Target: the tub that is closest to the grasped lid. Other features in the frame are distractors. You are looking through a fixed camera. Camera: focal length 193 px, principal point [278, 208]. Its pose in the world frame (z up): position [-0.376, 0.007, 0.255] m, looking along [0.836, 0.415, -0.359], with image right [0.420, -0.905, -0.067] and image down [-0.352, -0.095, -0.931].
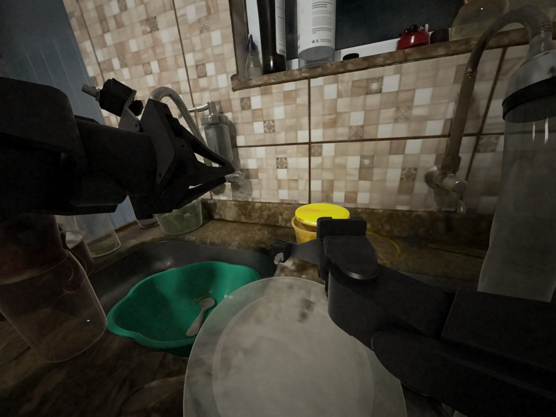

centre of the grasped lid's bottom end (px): [321, 215]
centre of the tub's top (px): [317, 220]
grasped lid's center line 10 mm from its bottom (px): [321, 211]
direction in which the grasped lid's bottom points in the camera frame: [0.06, 0.94, 0.35]
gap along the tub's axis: 6.2 mm
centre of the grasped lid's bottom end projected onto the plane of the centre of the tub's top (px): [321, 218]
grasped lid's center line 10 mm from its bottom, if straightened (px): [321, 211]
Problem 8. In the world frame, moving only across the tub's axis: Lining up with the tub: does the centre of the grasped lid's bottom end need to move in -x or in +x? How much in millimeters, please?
Can't tell exactly from this view: somewhere between 29.0 mm -x and 10.0 mm -x. I'd look again from closer, or from another side.
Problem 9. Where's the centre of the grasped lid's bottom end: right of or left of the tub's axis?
right
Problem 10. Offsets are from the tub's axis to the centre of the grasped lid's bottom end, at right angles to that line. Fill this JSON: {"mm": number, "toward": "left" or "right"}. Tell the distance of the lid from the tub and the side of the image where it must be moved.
{"mm": 8.3, "toward": "left"}
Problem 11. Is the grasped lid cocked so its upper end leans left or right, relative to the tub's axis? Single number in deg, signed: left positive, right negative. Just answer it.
0
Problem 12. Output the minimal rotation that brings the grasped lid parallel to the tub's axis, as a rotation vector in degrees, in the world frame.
[0, -1, 0]
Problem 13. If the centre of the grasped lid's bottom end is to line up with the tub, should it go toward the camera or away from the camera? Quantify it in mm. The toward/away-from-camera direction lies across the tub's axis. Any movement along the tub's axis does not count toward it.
Can't tell exactly from this view: somewhere between 23.0 mm toward and 1.0 mm toward. I'd look again from closer, or from another side.
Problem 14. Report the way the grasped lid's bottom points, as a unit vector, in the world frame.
[-0.01, 0.00, -1.00]
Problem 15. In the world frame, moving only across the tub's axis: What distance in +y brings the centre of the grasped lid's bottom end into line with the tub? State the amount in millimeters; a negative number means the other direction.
4.9
